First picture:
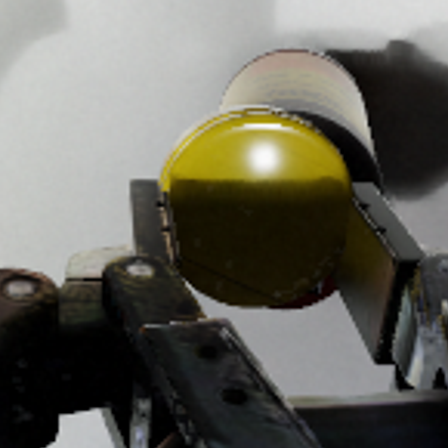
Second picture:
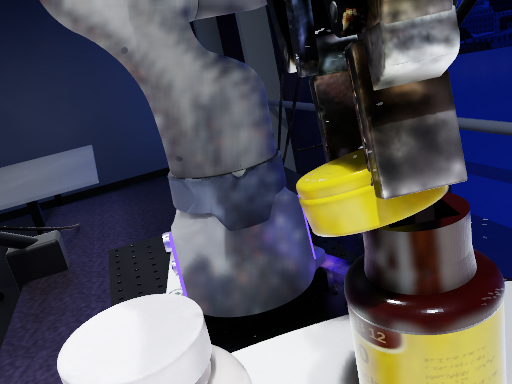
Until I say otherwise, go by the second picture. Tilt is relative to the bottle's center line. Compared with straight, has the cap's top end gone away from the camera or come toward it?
Away
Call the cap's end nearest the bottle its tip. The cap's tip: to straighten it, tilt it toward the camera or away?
Away, by 7.1°.
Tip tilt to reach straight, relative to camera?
7.1° away from the camera.
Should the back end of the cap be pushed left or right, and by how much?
Right, 12.9°
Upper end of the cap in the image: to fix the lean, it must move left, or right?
right
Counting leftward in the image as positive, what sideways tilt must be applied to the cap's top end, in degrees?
-12.9°
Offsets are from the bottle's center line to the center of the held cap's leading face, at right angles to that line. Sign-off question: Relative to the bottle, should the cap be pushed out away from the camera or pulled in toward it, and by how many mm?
Out away from the camera, 14 mm
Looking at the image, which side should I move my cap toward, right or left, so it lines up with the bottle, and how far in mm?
Right, 10 mm
